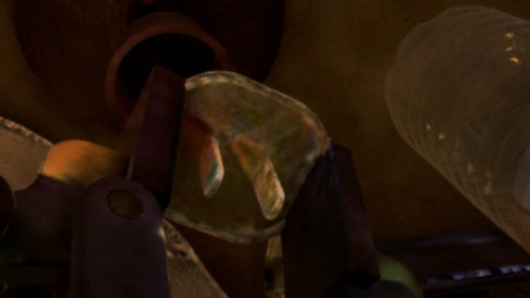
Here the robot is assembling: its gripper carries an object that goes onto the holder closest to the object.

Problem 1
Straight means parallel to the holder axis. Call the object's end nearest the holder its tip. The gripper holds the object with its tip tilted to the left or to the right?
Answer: The tip is tilted to the right.
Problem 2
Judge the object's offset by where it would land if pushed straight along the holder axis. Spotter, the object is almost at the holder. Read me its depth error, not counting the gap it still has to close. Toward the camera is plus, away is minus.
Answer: -13.0 mm
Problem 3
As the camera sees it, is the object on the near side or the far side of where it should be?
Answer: the far side
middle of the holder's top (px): (172, 90)
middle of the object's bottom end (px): (233, 158)
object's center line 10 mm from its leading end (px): (239, 178)
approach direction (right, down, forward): [-0.20, -0.39, 0.90]
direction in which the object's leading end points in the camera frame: [-0.17, -0.39, 0.91]
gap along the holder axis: 16.1 mm
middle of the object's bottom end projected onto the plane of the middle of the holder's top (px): (222, 130)
